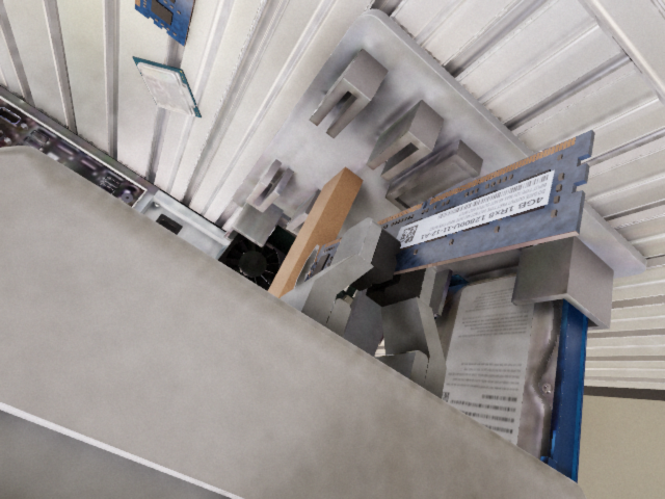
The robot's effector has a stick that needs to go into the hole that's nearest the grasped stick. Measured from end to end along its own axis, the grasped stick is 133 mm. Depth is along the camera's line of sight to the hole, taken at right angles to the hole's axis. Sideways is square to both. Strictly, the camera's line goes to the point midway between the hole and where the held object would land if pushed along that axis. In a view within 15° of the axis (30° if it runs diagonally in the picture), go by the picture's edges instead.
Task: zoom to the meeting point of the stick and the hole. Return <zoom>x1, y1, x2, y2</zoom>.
<zoom>240, 130, 510, 400</zoom>
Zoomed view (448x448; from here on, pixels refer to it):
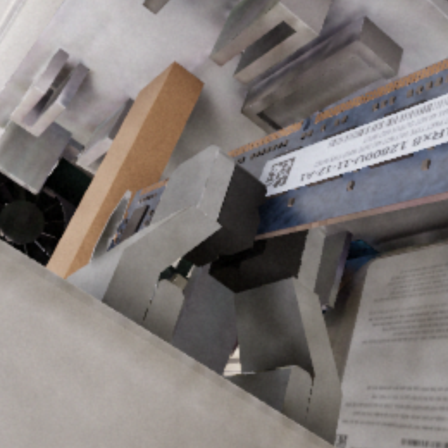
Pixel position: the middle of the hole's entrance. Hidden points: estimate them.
(108, 233)
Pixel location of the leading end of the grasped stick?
(119, 231)
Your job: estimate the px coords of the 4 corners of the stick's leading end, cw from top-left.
(137, 191), (140, 193), (99, 274), (96, 271)
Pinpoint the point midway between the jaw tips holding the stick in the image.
(250, 191)
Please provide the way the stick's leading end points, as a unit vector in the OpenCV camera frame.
[-0.50, 0.19, 0.85]
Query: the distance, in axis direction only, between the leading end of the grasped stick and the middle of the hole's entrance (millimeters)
10.6
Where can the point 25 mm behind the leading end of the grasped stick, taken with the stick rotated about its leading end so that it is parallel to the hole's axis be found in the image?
(157, 212)
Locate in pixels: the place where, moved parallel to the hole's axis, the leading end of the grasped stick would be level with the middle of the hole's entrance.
(104, 238)
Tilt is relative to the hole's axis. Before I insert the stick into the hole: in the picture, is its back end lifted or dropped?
Dropped
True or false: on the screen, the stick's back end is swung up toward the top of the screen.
False
